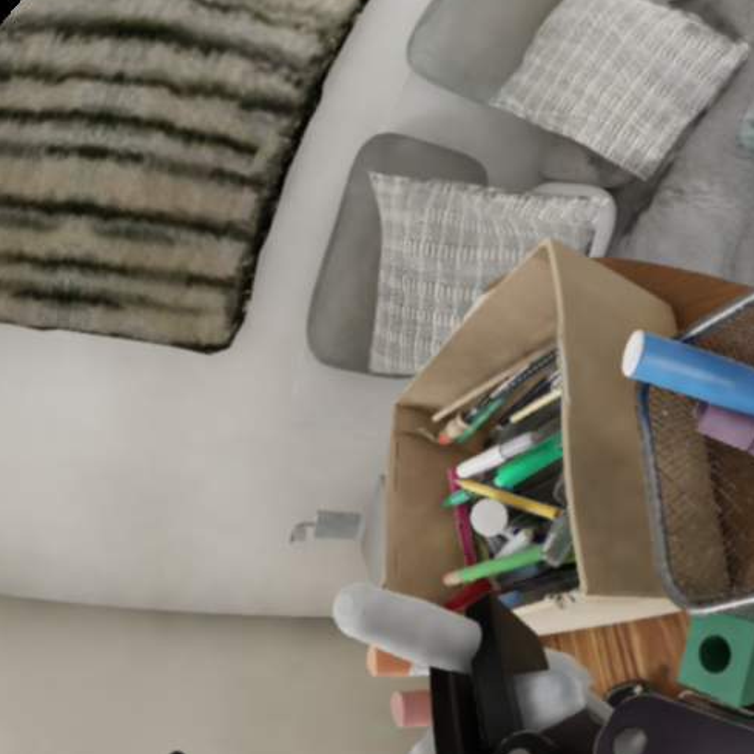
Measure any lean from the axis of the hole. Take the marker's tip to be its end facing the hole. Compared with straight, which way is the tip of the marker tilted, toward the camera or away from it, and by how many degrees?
Away from the camera, 29°
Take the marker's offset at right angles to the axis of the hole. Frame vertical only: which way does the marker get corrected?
Toward the top
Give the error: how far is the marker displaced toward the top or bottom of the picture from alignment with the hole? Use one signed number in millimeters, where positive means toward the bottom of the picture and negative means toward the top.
+4.7 mm
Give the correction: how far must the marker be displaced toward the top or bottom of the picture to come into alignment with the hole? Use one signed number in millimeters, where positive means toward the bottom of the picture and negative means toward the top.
-4.7 mm
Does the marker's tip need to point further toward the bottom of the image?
No
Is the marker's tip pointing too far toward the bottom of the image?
Yes
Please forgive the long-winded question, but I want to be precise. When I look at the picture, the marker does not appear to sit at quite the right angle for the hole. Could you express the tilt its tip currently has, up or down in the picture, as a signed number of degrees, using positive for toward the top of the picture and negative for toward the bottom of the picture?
-8°
